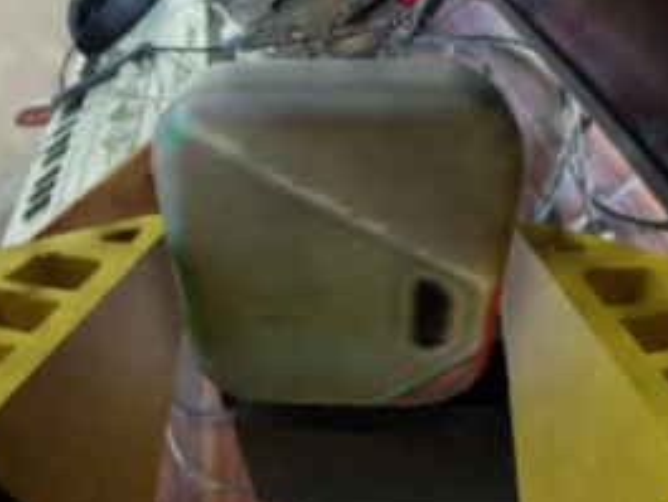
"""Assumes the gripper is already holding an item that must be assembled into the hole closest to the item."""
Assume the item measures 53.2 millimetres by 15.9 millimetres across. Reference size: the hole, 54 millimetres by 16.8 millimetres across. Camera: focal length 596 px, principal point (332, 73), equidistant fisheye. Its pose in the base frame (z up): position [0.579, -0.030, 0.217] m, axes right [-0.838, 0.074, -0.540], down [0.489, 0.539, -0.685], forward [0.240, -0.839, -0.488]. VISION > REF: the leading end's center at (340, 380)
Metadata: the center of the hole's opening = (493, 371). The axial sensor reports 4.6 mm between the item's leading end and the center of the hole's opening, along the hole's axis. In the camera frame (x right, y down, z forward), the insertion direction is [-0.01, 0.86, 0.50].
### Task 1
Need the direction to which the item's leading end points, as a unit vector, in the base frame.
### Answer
[0.53, 0.19, -0.83]
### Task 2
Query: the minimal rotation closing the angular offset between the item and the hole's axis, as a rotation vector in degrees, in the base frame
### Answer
[-7, -1, -5]
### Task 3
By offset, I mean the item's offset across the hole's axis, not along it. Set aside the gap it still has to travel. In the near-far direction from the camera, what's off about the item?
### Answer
It's too near the camera.
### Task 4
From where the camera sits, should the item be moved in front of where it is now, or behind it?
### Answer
behind
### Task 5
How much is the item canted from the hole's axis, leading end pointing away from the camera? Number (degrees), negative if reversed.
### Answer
-7.5
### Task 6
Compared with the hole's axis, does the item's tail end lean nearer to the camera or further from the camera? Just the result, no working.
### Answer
further
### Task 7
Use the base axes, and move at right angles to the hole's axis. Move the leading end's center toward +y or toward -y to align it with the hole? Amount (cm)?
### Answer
-y, 0.09 cm
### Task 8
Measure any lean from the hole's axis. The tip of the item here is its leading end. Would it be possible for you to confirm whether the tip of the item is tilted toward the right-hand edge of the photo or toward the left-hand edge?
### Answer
It is tilted toward the right-hand edge.
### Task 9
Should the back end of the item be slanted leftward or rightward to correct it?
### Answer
It should be slanted rightward.
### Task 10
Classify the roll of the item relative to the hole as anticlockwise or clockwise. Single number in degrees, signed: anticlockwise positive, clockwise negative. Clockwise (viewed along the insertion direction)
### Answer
2.8
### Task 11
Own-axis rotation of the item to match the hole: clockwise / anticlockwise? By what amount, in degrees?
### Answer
clockwise, 2.8°
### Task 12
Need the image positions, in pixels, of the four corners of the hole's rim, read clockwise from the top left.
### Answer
(367, 335), (604, 336), (619, 398), (362, 402)
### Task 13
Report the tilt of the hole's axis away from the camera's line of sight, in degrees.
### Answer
33.8°
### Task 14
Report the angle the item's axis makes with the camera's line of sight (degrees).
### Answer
38.4°
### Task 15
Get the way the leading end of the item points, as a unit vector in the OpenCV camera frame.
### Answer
[0.01, 0.93, 0.38]
